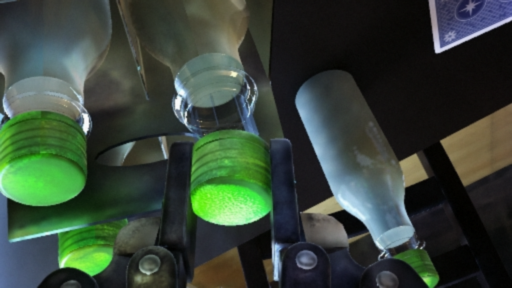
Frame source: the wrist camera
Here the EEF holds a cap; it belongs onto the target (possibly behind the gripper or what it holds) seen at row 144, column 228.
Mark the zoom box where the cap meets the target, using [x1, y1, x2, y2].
[170, 110, 300, 240]
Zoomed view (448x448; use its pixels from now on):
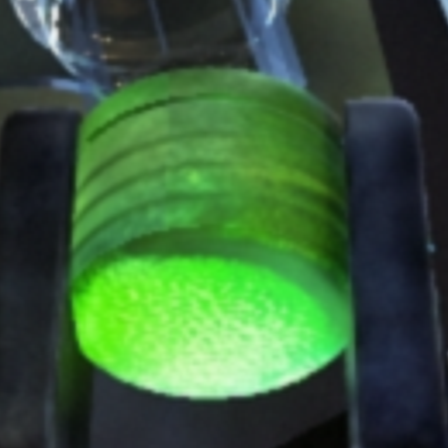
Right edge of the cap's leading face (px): (353, 145)
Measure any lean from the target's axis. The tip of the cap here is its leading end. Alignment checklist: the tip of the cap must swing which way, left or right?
left
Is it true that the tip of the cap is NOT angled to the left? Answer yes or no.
yes
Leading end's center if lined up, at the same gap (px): (211, 159)
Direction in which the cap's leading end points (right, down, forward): [-0.03, -0.75, 0.66]
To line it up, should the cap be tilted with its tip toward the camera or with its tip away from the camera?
Tilt it 2° with its tip toward the camera.
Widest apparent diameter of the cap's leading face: 285 px
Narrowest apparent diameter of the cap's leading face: 182 px
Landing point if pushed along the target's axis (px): (200, 120)
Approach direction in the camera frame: [-0.24, -0.73, 0.64]
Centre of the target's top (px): (200, 118)
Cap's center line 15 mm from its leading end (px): (212, 297)
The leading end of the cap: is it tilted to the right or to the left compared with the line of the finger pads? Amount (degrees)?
0°
